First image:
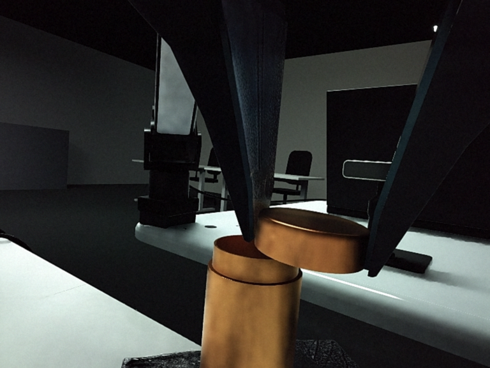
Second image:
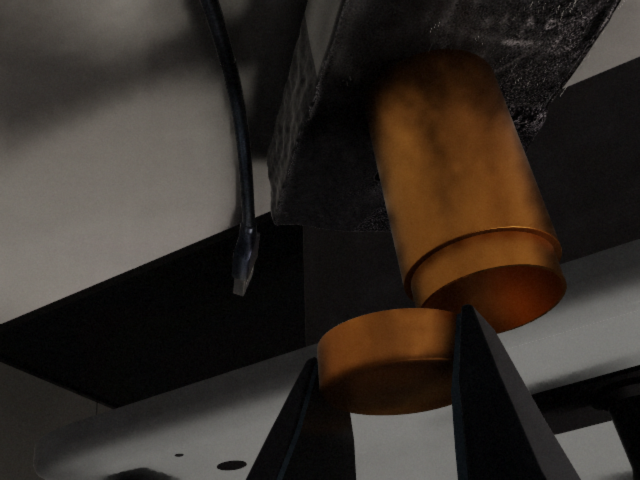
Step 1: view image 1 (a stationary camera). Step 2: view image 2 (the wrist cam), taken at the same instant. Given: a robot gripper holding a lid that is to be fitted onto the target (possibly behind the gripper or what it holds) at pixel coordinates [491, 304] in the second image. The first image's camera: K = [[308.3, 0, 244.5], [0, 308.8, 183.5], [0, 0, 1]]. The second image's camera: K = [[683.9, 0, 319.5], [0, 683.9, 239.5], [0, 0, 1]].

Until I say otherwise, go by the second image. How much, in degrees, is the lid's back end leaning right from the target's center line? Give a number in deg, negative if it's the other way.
-4
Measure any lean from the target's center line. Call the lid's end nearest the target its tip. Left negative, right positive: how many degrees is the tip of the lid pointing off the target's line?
4°
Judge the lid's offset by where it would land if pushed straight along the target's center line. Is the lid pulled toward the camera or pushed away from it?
pushed
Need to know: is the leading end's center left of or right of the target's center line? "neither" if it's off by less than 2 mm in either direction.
Left
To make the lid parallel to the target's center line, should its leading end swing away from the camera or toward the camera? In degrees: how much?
Away, 1°
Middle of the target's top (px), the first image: (256, 245)
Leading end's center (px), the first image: (308, 251)
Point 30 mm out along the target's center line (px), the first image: (264, 160)
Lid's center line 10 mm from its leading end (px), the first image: (313, 219)
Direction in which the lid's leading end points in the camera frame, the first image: [-0.15, 0.98, 0.10]
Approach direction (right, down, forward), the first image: [-0.08, 0.99, 0.07]
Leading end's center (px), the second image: (397, 343)
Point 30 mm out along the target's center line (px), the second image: (535, 450)
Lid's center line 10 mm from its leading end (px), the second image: (403, 389)
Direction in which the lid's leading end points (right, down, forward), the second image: [-0.06, -0.85, 0.53]
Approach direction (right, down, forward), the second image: [-0.12, -0.82, 0.56]
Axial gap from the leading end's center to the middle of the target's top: 3 mm
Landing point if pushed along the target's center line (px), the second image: (394, 329)
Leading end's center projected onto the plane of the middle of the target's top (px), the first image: (307, 261)
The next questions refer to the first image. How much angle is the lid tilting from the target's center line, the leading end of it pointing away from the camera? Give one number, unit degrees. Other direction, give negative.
1
